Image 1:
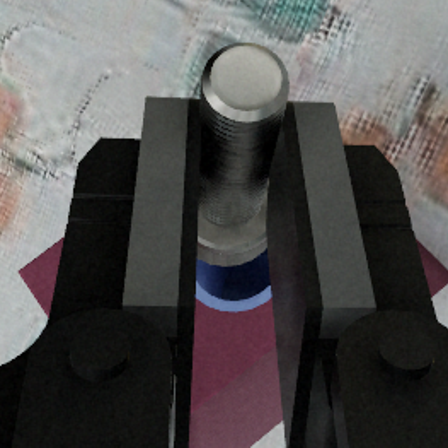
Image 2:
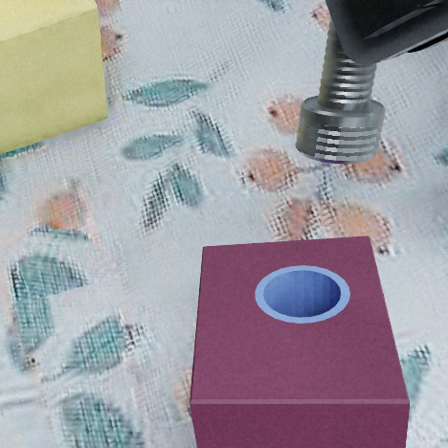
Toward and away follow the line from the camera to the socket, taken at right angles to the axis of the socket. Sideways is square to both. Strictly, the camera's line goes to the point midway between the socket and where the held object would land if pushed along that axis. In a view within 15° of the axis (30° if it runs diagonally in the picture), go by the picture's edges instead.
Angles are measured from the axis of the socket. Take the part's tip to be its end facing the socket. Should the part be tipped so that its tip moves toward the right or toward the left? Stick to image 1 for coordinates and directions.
Its tip should move toward the right.
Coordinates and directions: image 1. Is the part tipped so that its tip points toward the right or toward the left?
Its tip points toward the left.
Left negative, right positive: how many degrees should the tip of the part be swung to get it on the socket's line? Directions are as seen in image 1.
11°
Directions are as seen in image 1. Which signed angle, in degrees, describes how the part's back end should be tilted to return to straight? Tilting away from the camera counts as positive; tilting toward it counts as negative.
+8°
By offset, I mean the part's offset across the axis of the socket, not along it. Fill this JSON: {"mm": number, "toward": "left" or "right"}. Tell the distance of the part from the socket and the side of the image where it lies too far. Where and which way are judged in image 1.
{"mm": 1.7, "toward": "right"}
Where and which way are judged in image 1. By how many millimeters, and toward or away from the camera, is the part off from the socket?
7.2 mm toward the camera.
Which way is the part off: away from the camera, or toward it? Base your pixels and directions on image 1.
toward
